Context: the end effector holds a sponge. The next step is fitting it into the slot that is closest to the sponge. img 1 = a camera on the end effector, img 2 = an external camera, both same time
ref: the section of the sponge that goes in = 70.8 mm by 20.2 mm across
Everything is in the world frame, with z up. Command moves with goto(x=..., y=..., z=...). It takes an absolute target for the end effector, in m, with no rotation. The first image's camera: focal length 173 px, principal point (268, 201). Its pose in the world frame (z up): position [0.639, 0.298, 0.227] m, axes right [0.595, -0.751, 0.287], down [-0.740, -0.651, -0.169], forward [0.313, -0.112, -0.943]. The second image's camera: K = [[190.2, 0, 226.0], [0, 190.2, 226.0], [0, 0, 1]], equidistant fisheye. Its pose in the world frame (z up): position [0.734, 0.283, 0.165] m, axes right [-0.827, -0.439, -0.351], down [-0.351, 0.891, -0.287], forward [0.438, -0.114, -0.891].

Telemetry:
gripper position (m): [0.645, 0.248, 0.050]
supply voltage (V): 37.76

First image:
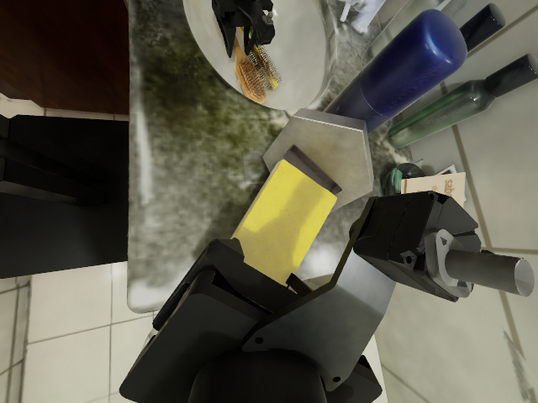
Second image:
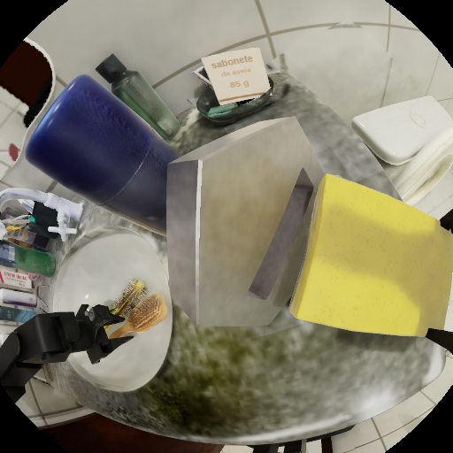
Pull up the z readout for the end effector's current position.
0.050 m
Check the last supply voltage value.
37.76 V
